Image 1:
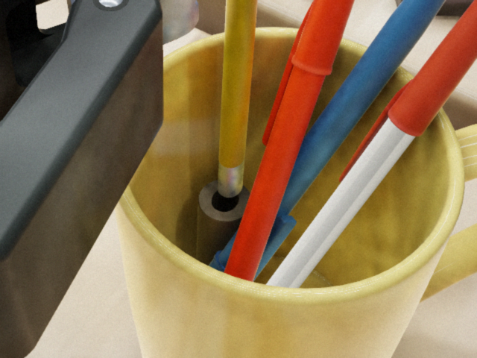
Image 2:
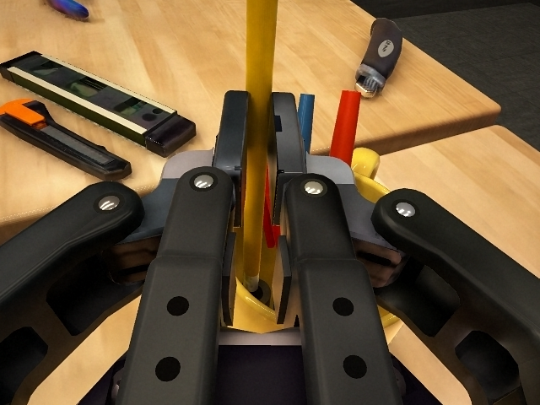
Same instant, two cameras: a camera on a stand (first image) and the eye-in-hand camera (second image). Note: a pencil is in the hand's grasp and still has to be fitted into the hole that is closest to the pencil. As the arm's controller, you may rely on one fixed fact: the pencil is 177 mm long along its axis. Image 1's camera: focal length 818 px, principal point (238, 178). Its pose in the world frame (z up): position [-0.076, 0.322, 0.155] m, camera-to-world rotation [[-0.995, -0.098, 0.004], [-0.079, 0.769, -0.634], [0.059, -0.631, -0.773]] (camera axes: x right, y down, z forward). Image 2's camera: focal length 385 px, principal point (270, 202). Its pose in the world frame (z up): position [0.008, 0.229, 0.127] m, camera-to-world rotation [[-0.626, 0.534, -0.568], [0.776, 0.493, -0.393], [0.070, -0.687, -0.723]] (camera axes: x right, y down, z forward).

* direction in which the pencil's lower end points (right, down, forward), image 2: [-0.06, 0.68, 0.73]

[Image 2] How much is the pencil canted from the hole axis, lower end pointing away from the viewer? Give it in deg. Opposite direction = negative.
+1

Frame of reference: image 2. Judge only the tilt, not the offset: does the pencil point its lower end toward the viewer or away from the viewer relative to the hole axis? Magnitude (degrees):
1° away
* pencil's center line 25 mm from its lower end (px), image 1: (233, 133)
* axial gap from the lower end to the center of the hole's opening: 0.09 cm

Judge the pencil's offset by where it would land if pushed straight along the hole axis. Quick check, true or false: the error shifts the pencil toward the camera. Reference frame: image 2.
False
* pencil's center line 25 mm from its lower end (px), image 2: (251, 256)
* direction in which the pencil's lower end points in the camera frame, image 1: [-0.05, 0.63, 0.77]
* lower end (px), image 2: (250, 285)
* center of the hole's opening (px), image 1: (225, 199)
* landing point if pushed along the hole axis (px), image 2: (250, 286)
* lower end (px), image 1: (229, 188)
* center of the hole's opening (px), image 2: (254, 292)
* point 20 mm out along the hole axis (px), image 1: (228, 156)
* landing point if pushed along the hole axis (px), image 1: (229, 190)

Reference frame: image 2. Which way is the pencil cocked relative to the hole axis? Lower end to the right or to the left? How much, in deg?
1° right

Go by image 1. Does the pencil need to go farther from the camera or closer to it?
Closer to the camera, by 3.6 mm.

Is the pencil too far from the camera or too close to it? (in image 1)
Too far from the camera, by 3.6 mm.
